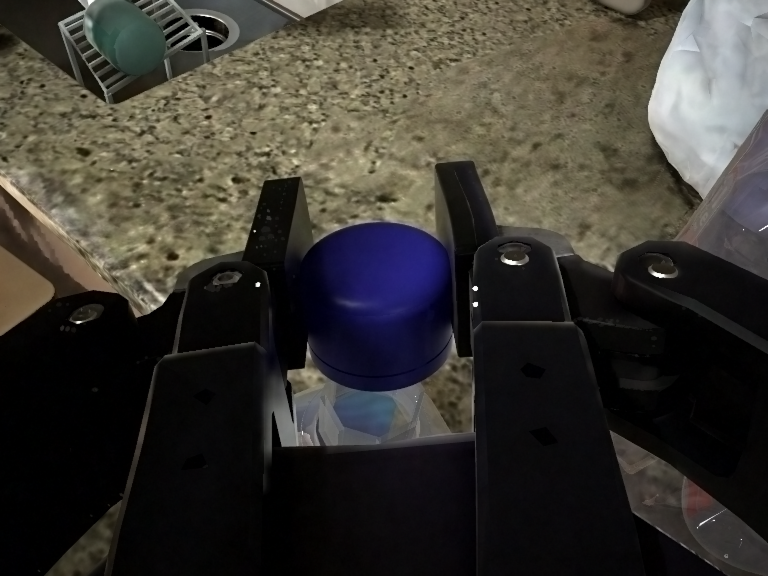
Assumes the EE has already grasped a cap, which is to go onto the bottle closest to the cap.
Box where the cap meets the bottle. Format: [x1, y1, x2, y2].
[240, 236, 580, 576]
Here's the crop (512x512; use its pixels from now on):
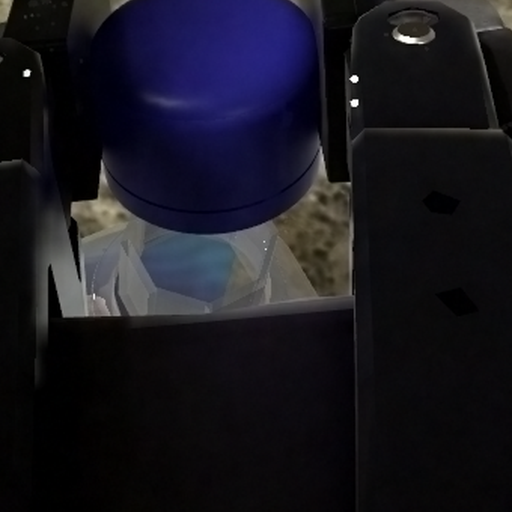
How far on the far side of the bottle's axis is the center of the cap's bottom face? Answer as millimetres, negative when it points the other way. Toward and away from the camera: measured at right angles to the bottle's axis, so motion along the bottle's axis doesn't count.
2.1
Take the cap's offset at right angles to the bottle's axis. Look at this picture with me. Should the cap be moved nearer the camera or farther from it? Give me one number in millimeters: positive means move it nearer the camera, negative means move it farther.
+2.1 mm
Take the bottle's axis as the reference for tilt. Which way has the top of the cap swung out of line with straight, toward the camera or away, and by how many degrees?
Away from the camera, 12.7°
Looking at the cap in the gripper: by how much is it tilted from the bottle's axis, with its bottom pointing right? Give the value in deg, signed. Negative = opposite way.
10.8
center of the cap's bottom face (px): [212, 155]
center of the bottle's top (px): [200, 237]
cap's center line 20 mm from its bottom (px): [202, 34]
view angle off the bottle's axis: 28.7°
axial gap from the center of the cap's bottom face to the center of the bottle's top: 19.2 mm
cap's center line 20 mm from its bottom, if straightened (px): [228, 62]
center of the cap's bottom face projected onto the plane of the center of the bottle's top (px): [199, 224]
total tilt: 16.6°
